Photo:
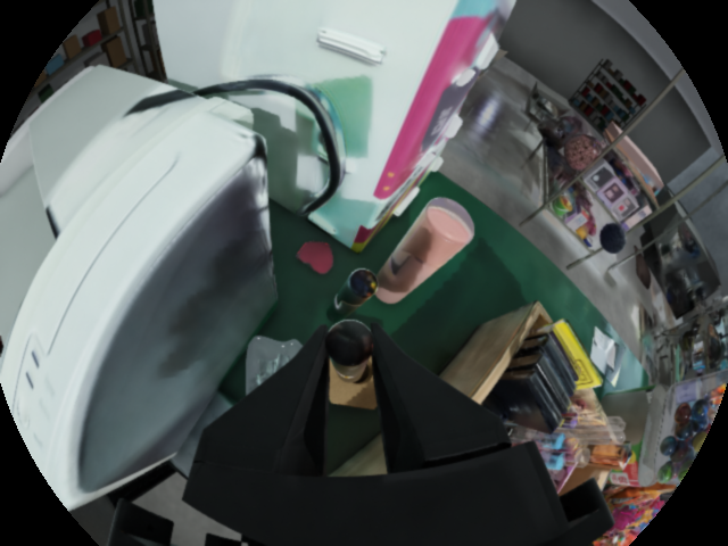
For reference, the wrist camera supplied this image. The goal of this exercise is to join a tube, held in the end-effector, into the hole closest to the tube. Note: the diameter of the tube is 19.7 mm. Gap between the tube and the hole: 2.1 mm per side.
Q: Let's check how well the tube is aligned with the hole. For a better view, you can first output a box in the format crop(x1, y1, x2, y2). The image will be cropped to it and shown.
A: crop(310, 320, 430, 440)
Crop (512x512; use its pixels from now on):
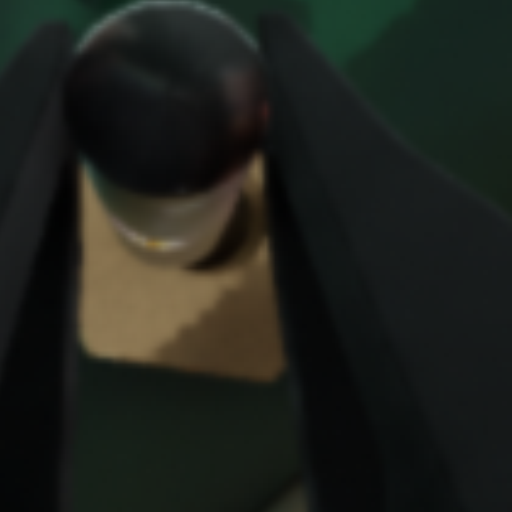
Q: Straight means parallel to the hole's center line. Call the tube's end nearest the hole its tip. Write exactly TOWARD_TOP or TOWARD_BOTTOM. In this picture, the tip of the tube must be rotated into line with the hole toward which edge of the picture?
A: TOWARD_TOP
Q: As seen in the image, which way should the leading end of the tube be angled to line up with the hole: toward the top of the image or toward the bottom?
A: top
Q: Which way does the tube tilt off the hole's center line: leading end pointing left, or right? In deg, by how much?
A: right, 9°
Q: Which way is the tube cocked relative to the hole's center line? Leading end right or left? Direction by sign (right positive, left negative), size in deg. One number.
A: 9
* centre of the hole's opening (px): x=210, y=215
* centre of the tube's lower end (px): x=168, y=214
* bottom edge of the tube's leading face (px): x=167, y=269
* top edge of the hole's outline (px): x=210, y=156
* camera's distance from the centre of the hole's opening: 22.5 cm
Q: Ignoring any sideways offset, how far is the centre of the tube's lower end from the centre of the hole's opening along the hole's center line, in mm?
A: Unclear when looking along the axis: probably 18 to 42 mm. A look from the side would settle it.
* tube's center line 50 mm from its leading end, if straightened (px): x=225, y=210
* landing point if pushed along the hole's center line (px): x=151, y=215
